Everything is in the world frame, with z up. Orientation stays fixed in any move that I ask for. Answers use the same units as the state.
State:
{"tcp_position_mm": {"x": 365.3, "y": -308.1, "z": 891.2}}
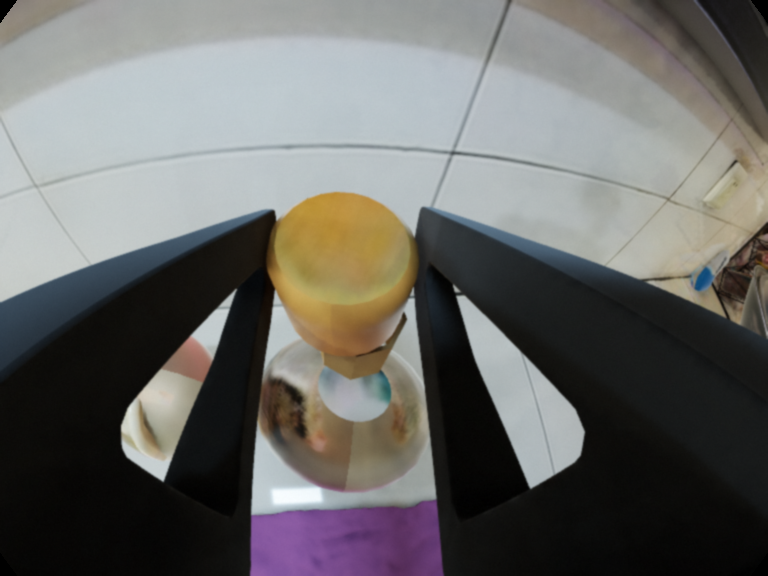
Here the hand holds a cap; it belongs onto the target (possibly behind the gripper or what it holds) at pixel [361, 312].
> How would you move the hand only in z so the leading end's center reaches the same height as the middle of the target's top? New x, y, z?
{"x": 365.3, "y": -308.1, "z": 883.6}
